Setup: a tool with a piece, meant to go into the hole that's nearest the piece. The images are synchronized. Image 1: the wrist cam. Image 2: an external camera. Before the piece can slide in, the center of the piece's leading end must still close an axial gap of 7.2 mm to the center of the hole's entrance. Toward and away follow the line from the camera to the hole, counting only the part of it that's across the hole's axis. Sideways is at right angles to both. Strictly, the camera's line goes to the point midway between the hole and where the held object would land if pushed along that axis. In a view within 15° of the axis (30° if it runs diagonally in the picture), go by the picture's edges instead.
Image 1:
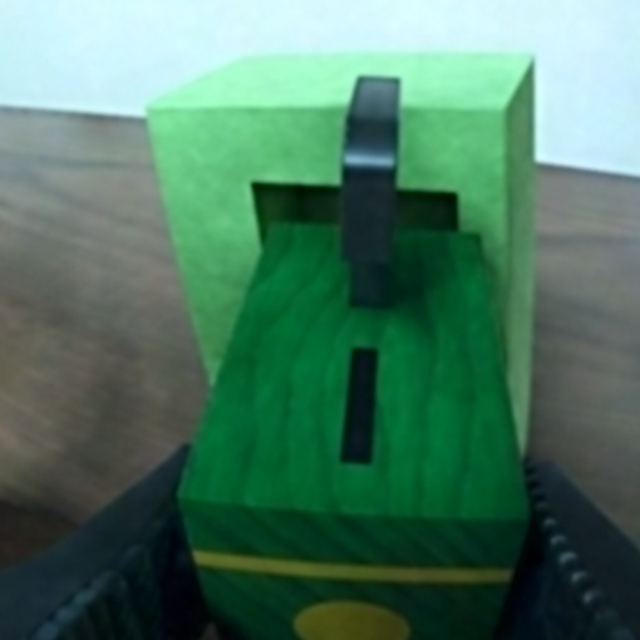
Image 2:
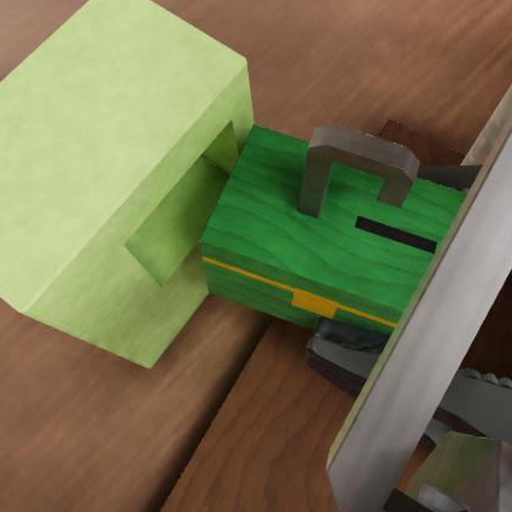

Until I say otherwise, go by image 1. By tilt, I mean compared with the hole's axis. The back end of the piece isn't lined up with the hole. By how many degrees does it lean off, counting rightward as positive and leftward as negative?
+15°
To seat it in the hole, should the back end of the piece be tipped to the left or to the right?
left
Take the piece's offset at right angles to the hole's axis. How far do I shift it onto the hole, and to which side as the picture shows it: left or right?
4.7 mm to the left
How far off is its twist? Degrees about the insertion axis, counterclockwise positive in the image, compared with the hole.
-7
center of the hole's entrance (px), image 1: (358, 287)
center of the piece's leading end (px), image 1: (372, 318)
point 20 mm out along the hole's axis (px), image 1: (314, 354)
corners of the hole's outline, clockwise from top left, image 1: (249, 181), (457, 191), (463, 386), (282, 361)
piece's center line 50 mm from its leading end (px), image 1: (353, 578)
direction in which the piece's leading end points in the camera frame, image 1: [-0.01, -0.46, 0.89]
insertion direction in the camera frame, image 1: [0.27, -0.43, 0.86]
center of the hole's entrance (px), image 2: (193, 209)
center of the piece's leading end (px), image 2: (229, 211)
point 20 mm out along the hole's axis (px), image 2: (259, 255)
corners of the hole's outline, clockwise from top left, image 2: (231, 118), (244, 184), (161, 287), (123, 245)
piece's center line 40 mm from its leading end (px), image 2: (384, 264)
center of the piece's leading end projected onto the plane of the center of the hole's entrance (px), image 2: (206, 196)
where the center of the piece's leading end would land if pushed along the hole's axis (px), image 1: (385, 295)
